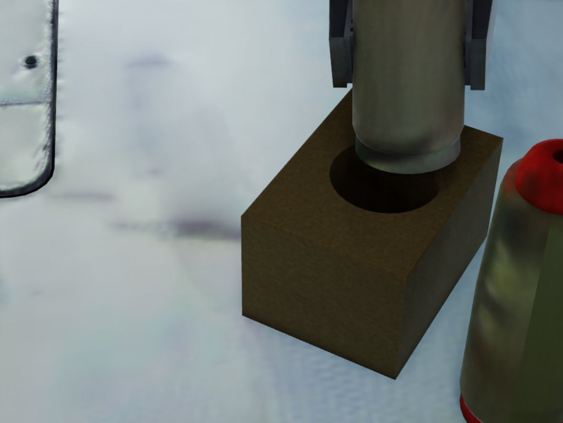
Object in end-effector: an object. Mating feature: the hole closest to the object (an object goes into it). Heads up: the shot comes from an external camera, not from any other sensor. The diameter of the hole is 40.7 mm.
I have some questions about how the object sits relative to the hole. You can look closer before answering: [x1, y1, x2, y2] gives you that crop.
[250, 10, 540, 300]
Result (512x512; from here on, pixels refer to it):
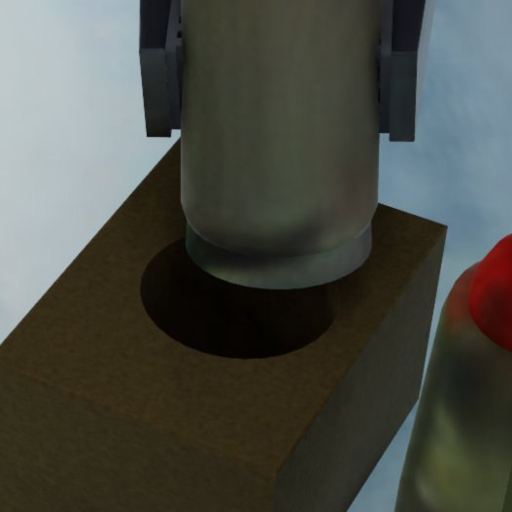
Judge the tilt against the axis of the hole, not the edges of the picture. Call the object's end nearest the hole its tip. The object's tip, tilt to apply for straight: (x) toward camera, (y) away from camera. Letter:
y
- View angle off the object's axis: 60°
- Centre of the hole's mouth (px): (239, 291)
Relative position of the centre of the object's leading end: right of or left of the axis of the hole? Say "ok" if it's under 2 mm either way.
Right
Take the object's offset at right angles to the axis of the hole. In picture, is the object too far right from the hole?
Yes
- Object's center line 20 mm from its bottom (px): (279, 153)
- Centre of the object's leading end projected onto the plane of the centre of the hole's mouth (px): (274, 285)
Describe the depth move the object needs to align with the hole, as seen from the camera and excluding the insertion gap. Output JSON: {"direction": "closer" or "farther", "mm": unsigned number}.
{"direction": "closer", "mm": 3.1}
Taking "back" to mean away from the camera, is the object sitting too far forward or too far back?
too far back
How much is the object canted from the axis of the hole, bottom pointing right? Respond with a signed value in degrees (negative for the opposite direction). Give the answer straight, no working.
4
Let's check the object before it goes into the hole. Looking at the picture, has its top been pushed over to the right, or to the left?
Left
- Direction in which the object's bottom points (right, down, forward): [0.04, 0.84, 0.53]
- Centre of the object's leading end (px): (278, 242)
